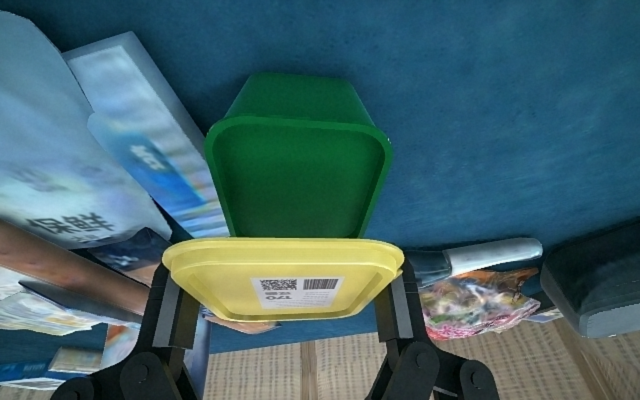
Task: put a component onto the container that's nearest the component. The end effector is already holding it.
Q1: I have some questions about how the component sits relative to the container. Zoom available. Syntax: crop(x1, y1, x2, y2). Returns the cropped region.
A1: crop(100, 60, 440, 400)
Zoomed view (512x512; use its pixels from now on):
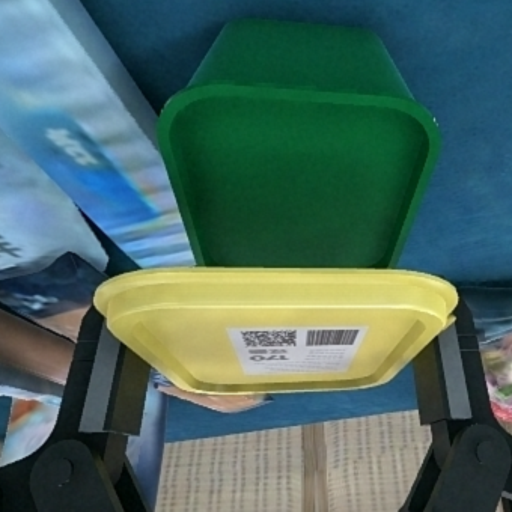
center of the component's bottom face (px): [287, 340]
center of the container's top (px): [300, 216]
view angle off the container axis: 51°
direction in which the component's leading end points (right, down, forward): [-0.04, -0.85, 0.52]
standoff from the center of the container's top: 36.1 mm
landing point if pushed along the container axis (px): [289, 234]
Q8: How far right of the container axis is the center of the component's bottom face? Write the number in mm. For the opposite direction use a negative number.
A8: -3.4
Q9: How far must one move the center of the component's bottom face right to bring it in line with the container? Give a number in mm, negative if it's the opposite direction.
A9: +3.4
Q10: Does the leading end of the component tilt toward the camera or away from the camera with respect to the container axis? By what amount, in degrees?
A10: 8° toward
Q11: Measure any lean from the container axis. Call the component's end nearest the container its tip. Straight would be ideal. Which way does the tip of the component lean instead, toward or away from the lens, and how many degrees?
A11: Toward the lens, 8°
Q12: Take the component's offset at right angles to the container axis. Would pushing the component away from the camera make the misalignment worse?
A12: Yes
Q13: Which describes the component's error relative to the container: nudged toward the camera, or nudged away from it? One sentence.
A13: It's nudged away from the camera.
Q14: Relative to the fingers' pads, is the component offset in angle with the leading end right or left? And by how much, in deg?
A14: 0°
